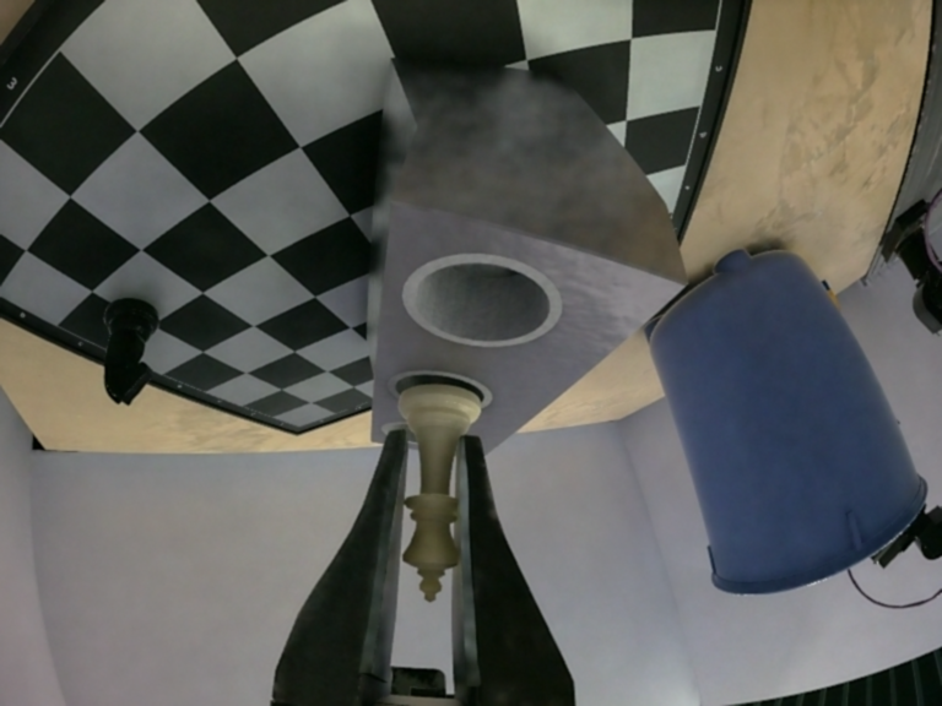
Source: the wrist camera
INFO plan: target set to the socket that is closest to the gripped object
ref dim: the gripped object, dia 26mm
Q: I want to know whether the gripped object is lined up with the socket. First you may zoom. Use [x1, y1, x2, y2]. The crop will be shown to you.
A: [230, 330, 600, 700]
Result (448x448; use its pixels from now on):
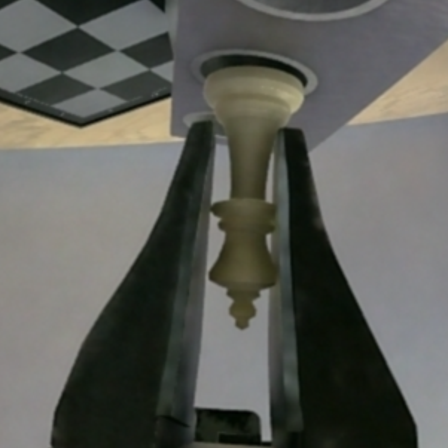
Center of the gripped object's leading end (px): [253, 86]
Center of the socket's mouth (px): [253, 77]
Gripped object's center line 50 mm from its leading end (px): [243, 281]
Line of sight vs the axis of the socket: 68 deg
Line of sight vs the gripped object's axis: 67 deg
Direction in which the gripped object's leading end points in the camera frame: [0.02, -0.87, 0.49]
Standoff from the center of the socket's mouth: 3 mm
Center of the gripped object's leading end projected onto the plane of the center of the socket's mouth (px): [255, 77]
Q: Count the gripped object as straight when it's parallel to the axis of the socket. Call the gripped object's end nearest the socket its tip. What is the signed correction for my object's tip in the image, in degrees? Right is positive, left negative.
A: 4°
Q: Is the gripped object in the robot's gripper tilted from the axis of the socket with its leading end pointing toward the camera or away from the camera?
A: Away
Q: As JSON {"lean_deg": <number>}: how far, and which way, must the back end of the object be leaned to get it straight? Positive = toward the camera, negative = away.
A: {"lean_deg": -2}
